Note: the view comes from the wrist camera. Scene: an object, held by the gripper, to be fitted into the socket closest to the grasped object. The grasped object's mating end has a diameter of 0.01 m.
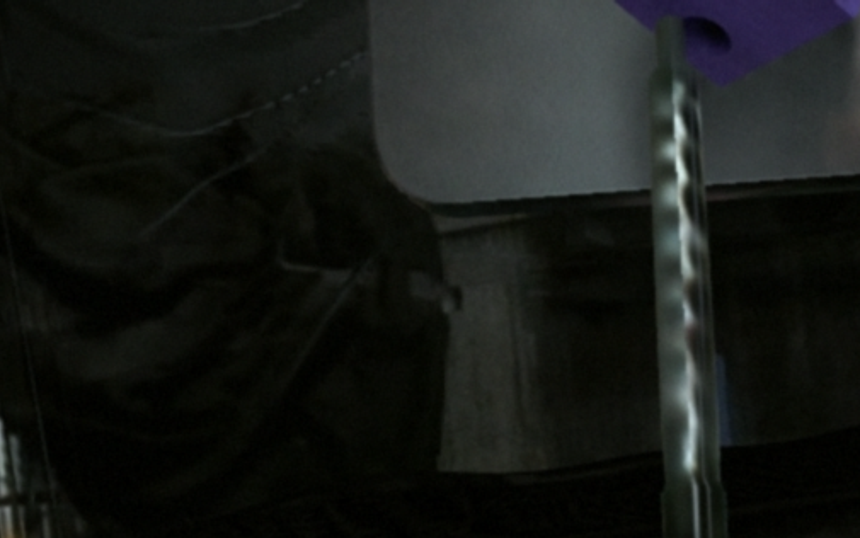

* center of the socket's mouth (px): [704, 36]
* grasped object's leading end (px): [669, 25]
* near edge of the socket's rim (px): [713, 21]
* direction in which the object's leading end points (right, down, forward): [0.00, -0.96, 0.29]
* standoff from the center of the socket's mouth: 3.0 mm
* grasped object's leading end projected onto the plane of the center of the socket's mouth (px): [676, 13]
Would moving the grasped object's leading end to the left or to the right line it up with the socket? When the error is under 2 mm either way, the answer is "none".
right
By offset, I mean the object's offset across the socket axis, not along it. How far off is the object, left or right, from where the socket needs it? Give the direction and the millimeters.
7.3 mm left
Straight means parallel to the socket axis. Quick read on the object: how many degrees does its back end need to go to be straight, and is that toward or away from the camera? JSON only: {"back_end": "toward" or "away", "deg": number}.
{"back_end": "away", "deg": 7.6}
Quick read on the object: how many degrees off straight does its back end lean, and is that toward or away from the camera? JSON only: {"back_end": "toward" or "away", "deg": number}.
{"back_end": "toward", "deg": 7.6}
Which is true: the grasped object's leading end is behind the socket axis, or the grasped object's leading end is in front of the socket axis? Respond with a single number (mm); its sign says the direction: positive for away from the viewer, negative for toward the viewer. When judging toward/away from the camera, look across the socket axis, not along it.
-2.5
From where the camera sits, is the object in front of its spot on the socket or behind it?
in front
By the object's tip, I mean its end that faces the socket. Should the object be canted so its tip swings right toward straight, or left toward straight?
Right
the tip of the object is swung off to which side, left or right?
left
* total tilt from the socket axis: 26.6°
